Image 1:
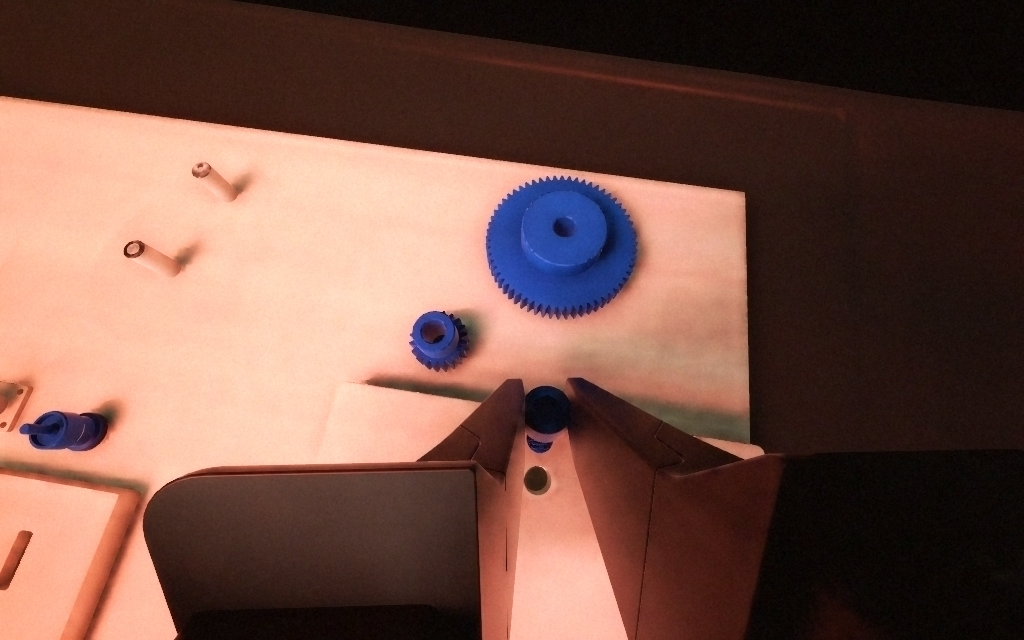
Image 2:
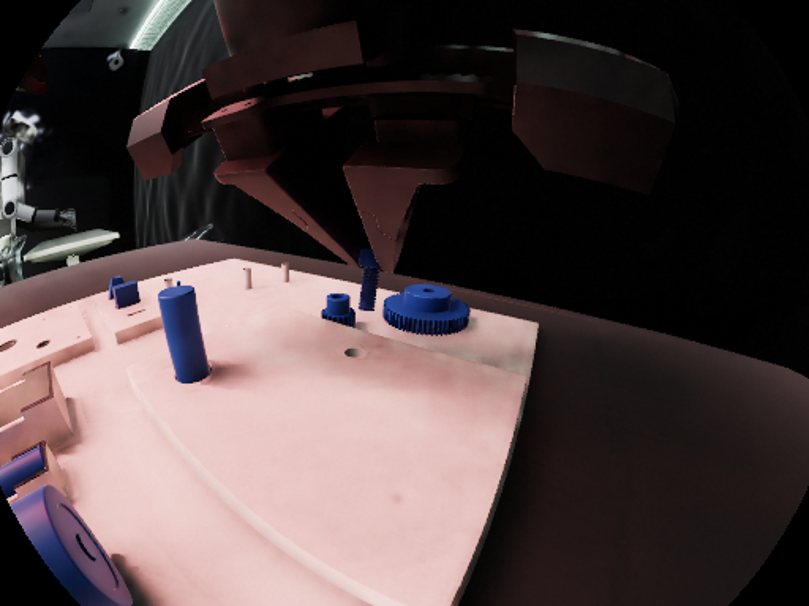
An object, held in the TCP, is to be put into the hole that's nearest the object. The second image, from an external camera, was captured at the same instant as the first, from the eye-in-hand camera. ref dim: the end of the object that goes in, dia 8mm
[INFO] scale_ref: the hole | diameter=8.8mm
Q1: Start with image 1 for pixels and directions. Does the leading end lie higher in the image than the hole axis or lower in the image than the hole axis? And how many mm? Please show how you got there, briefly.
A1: Leading end at (539, 439), hole at (537, 480)
Gap along the axis ≈ 16.5 mm
Pushed straight in, it lands at (536, 440)
Its miss has a component of 39.5 px up in the image
Scale that way ≈ 3.13 px/mm
Offset = 39.5 / 3.13 = 12.6 mm
Answer: 12.6 mm higher
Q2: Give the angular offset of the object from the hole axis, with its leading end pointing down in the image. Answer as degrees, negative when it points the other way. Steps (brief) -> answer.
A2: Leading end at (539, 439)
20 mm back along its center line: (544, 418)
If it were straight, that would be at (544, 437)
The difference has a component of 18.8 px up in the image
At about 3.97 px/mm, that's 18.8 / 3.97 = 4.7 mm
Its rear end leans asin(4.7 / 20) = 14° that way, so its leading end points down in the image
Answer: +14
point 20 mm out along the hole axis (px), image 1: (542, 485)
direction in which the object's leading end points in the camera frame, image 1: [-0.01, 0.52, 0.85]
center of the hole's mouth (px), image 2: (354, 352)
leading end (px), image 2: (366, 309)
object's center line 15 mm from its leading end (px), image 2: (370, 278)
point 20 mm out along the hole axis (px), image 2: (354, 311)
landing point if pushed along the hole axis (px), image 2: (365, 341)
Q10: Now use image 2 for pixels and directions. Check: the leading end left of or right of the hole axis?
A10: right
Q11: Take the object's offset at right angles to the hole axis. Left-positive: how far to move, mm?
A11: 5.2 mm
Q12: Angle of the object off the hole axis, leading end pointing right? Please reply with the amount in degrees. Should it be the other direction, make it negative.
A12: -6
